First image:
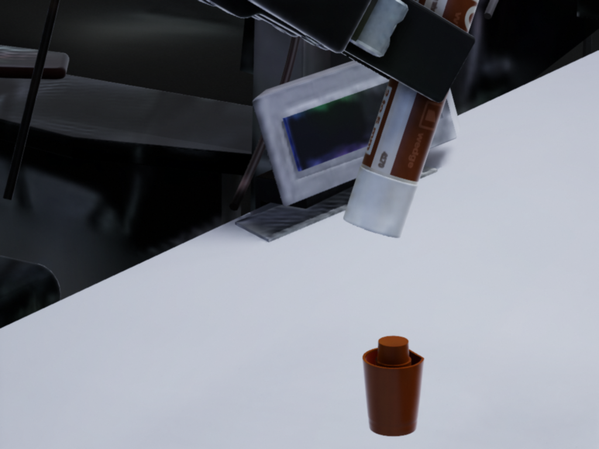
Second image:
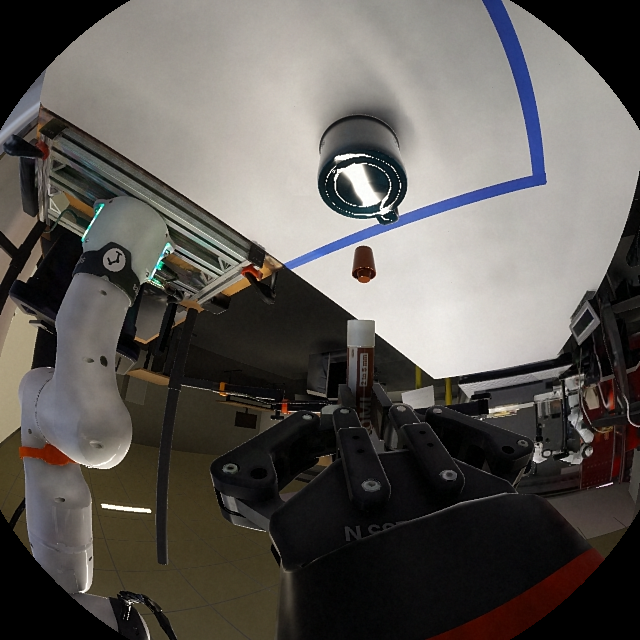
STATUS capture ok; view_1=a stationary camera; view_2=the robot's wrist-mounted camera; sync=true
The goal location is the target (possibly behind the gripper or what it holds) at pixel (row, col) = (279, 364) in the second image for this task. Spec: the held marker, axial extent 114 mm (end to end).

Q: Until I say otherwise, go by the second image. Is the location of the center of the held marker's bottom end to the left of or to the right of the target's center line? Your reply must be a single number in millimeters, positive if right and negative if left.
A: -2.0

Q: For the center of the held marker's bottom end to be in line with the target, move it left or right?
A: Right

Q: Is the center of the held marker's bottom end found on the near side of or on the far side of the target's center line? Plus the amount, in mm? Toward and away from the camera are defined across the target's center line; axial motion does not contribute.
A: Near side, 8.9 mm

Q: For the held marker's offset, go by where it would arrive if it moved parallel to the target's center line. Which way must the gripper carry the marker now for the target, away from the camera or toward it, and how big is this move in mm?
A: Away from the camera, 8.9 mm.

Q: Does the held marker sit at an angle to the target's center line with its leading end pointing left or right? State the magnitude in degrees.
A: Right, 0.2°

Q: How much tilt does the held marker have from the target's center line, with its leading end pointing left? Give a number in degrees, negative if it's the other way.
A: -0.2

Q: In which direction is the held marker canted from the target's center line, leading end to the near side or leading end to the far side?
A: Near side

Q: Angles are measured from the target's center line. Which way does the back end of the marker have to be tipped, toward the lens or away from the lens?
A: Toward the lens
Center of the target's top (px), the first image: [393, 341]
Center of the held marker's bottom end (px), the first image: [371, 228]
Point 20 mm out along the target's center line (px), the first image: [393, 278]
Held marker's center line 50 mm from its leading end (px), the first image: [425, 65]
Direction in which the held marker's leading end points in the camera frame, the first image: [-0.31, 0.94, 0.12]
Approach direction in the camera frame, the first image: [0.01, 0.95, 0.30]
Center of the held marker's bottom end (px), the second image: [361, 320]
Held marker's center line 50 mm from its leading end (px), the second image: [359, 397]
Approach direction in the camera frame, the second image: [0.08, -0.91, 0.42]
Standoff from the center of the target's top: 37.6 mm
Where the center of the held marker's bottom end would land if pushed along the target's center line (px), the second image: [361, 272]
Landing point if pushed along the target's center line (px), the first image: [371, 348]

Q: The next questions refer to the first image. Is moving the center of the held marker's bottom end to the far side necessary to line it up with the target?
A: Yes

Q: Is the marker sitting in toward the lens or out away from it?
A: in

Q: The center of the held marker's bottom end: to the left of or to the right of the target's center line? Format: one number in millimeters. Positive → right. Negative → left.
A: -6.5

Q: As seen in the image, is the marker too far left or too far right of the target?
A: Too far left
